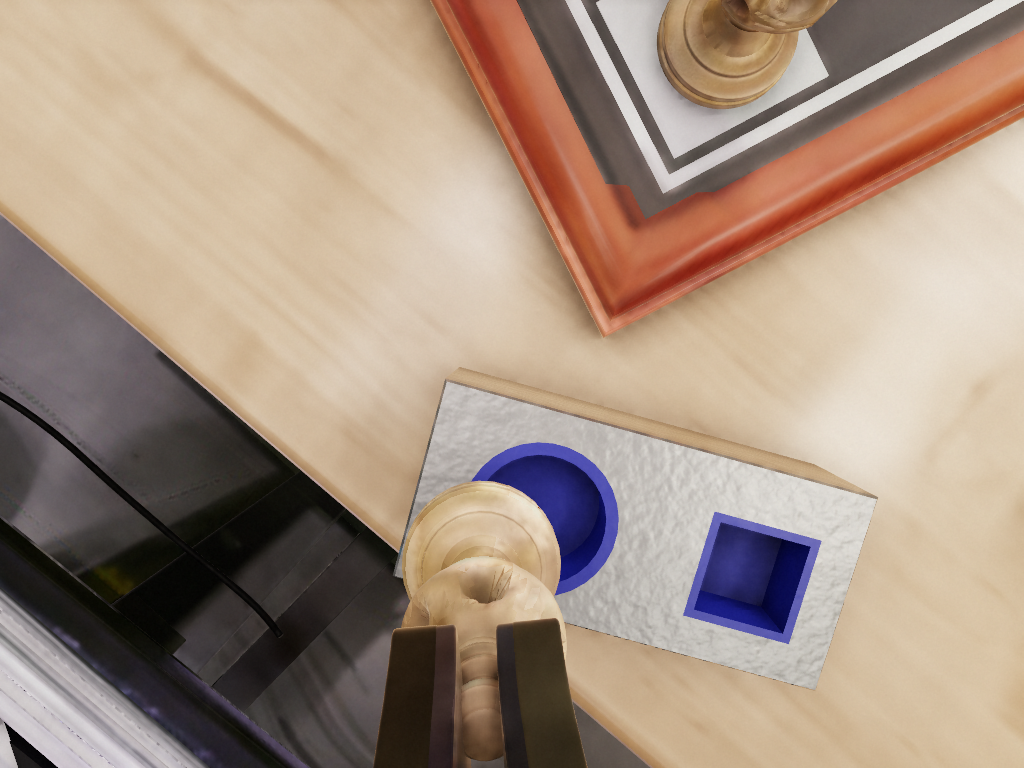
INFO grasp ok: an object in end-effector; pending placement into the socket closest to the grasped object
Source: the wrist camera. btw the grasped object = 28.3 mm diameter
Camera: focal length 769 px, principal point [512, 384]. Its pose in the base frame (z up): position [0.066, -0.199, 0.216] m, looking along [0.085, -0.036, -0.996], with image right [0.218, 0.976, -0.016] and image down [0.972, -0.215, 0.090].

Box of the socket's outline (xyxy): [474, 455, 605, 584]
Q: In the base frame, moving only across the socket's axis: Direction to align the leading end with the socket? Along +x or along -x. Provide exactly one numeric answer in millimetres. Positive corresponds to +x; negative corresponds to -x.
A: +3.1
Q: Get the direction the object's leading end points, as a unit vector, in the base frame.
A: [0.05, -0.06, -1.00]
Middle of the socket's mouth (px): [539, 520]
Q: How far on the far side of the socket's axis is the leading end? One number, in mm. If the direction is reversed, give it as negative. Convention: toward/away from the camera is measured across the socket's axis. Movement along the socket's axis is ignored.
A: -0.1
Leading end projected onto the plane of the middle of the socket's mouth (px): [488, 517]
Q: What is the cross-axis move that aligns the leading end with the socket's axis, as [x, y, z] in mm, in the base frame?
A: [3.1, 10.9, 0.0]
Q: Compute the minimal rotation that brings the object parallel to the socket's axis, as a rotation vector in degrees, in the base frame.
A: [4, 3, 0]
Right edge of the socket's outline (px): [606, 523]
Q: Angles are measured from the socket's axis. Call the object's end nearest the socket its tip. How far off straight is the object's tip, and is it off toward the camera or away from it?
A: 4°, away from the camera
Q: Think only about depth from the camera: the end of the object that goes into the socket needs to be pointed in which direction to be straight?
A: Toward the camera
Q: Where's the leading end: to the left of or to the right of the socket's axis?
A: Left
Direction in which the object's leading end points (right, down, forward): [-0.04, -0.03, 1.00]
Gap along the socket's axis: 27.1 mm
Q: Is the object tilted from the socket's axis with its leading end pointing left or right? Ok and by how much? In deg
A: Left, 3 degrees
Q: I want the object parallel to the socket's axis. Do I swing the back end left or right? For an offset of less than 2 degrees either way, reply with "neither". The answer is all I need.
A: Left
